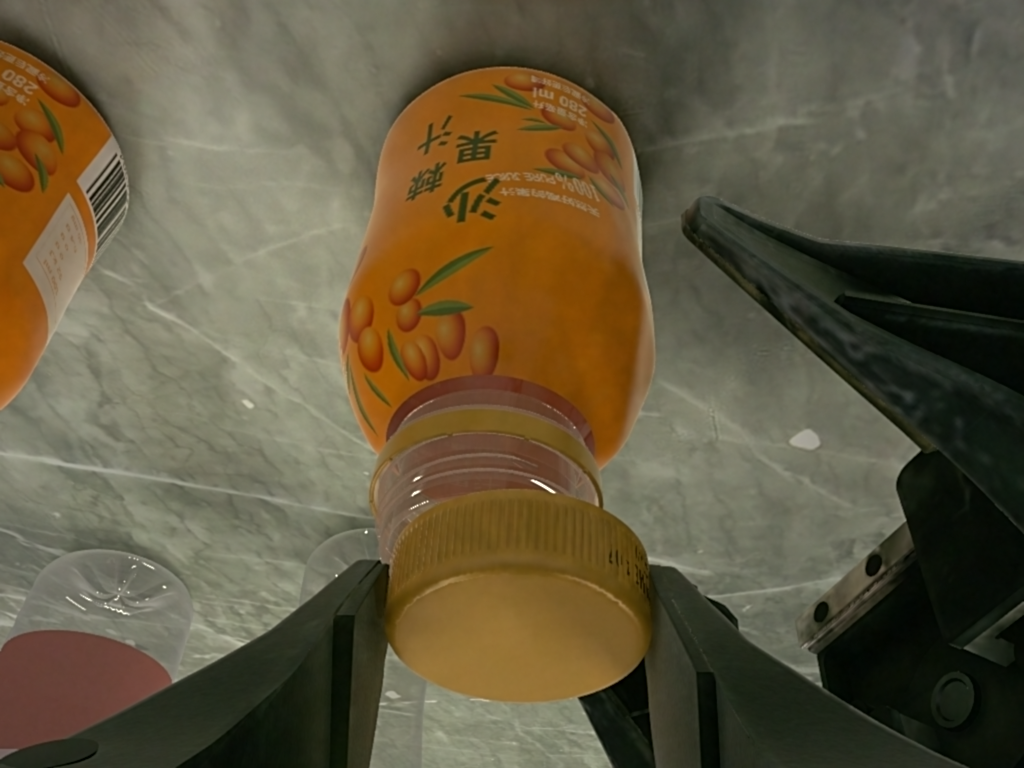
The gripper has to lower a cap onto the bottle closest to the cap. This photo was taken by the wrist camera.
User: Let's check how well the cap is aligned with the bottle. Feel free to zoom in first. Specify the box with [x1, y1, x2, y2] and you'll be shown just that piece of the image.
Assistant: [320, 278, 810, 768]
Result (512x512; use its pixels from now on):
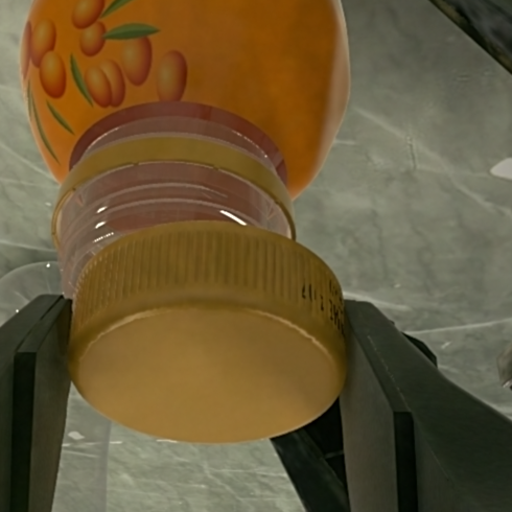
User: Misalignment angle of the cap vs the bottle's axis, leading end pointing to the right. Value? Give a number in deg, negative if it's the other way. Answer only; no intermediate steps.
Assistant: 0
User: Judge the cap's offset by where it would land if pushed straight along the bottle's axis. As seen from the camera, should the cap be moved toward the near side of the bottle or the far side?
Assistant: far
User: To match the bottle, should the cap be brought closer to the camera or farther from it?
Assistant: Farther
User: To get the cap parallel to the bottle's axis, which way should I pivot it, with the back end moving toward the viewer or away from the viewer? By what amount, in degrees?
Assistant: away, 1°
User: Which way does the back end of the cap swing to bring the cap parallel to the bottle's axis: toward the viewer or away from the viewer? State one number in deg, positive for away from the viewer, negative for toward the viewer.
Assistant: 1
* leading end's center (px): [208, 305]
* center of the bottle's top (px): [169, 293]
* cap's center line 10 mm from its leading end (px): [206, 363]
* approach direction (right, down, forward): [0.04, -0.71, 0.71]
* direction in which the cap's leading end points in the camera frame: [0.04, -0.69, 0.72]
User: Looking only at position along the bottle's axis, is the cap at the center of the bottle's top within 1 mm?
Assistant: no
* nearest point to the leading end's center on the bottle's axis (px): [167, 318]
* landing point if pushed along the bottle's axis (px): [209, 280]
